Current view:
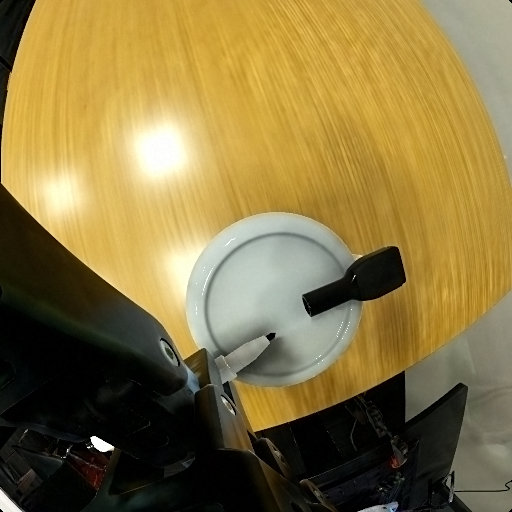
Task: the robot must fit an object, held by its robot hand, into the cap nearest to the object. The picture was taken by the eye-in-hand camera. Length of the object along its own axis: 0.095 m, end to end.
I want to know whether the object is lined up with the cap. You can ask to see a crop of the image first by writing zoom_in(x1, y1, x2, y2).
zoom_in(180, 230, 370, 420)
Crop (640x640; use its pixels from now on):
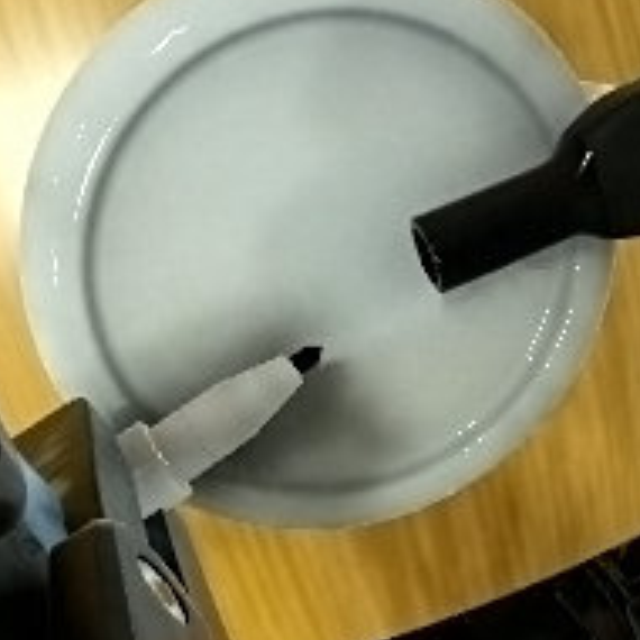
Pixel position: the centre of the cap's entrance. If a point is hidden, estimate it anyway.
(425, 256)
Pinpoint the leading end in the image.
(322, 346)
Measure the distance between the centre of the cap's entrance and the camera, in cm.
10.0 cm
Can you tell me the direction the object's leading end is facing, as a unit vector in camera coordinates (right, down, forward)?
[0.81, -0.54, 0.23]
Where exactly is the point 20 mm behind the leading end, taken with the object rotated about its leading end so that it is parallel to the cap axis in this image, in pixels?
(153, 407)
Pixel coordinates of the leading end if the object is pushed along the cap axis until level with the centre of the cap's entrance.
(449, 295)
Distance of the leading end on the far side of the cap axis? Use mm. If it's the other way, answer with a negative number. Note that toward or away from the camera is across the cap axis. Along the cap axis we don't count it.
-5
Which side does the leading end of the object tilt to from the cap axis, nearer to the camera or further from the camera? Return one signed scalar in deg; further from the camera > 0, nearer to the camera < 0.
6
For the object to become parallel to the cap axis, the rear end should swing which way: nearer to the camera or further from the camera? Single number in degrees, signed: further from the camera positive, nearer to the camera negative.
6
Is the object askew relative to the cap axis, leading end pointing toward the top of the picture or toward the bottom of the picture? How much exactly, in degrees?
Up, 16°
